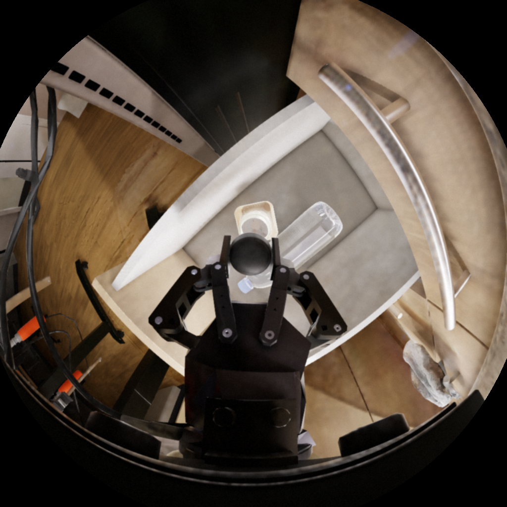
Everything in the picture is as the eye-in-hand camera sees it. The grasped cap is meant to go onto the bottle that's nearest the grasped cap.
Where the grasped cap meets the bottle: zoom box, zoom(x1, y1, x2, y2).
zoom(200, 200, 300, 300)
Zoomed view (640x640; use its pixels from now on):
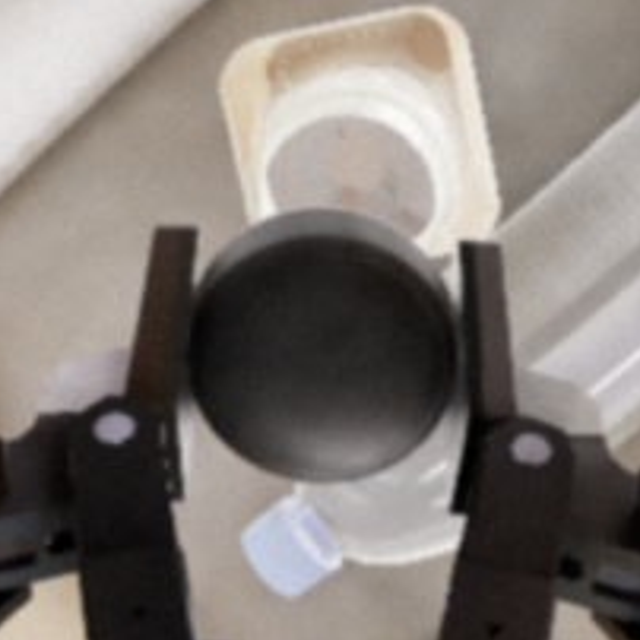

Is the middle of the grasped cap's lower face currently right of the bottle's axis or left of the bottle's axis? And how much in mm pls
left, 2.7 mm

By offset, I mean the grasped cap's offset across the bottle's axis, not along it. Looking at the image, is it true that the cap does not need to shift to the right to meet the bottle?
No

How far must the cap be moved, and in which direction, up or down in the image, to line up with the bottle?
14.8 mm up

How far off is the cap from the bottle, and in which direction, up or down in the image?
14.8 mm down

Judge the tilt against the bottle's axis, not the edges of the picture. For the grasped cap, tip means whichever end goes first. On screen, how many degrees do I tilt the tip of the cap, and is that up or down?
6°, down

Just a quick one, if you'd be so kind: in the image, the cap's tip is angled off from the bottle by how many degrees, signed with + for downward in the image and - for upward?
-6°
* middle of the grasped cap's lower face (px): [322, 329]
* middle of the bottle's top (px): [347, 203]
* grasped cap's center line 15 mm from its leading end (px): [321, 367]

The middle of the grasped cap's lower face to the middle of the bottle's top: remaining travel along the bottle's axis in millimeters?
Unclear from nearly end-on: probably 12 to 34 mm. A look from the side would settle it.
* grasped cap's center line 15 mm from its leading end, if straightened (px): [316, 356]
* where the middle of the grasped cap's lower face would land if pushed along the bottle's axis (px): [331, 287]
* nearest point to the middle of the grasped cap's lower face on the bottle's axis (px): [340, 233]
